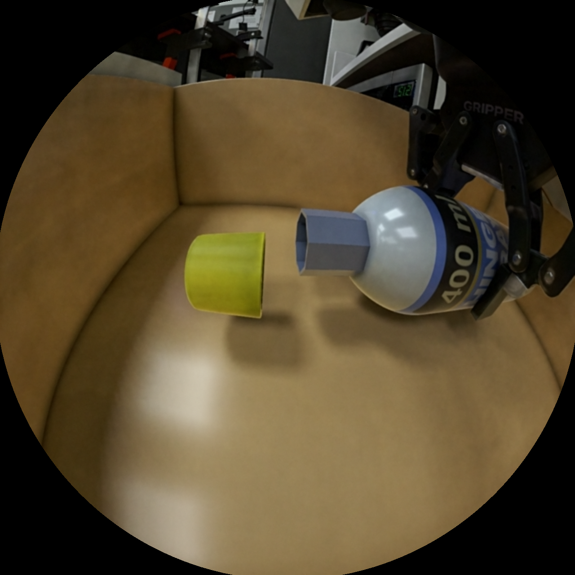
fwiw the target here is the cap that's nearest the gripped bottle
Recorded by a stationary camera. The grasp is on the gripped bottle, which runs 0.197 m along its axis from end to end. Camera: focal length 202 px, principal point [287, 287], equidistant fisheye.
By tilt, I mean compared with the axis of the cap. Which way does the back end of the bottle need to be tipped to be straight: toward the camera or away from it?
The back end needs to be tipped toward the camera.
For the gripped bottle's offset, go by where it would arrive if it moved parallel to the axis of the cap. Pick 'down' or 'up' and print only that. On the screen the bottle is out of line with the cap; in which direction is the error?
up
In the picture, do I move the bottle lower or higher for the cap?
Move it lower in the picture.
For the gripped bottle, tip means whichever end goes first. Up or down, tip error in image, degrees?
Down 3.2°
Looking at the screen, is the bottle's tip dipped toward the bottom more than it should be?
Yes
